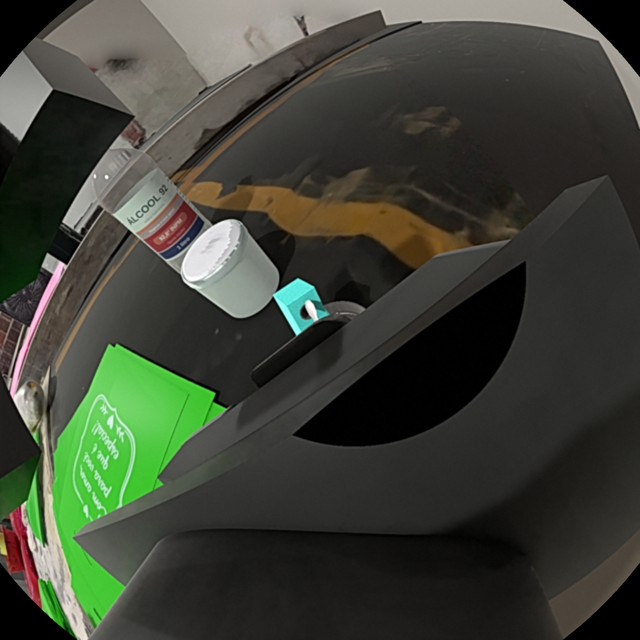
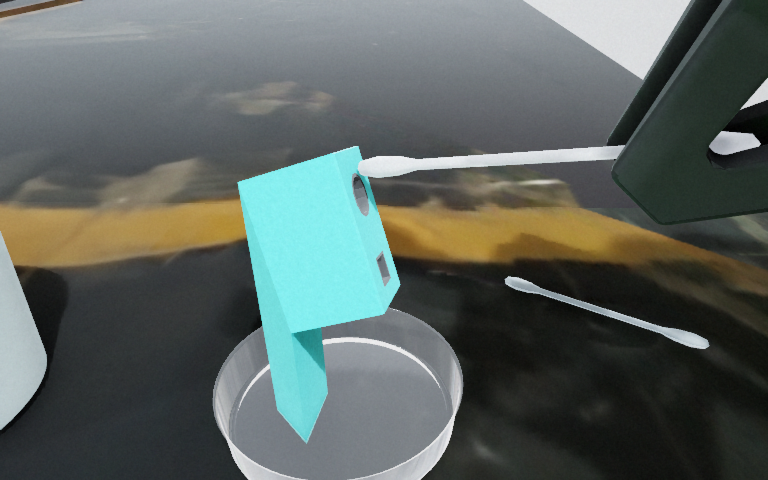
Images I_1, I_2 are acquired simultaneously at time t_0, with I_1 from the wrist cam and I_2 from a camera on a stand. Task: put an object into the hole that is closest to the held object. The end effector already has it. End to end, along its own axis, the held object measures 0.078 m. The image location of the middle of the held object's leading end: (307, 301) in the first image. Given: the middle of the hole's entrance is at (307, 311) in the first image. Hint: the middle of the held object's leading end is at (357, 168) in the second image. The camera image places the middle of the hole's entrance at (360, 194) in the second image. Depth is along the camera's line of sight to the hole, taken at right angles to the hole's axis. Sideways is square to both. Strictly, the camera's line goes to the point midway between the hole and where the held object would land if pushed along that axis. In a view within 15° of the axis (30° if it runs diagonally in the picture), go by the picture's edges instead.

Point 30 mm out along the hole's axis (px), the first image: (333, 330)
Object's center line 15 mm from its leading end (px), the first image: (314, 316)
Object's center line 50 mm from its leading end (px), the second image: (579, 154)
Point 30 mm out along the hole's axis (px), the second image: (486, 159)
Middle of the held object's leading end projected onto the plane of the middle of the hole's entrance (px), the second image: (355, 168)
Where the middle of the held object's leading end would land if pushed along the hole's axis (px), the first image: (307, 301)
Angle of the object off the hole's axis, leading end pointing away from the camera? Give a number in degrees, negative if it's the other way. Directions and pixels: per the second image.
15.4
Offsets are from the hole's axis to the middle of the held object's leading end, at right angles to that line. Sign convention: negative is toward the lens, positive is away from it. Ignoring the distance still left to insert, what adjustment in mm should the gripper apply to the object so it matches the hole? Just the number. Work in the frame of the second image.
-2
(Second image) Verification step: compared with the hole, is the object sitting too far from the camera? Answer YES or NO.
YES
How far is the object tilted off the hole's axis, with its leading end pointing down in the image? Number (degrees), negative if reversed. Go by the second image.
-11.1
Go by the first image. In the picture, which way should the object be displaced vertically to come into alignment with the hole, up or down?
Down
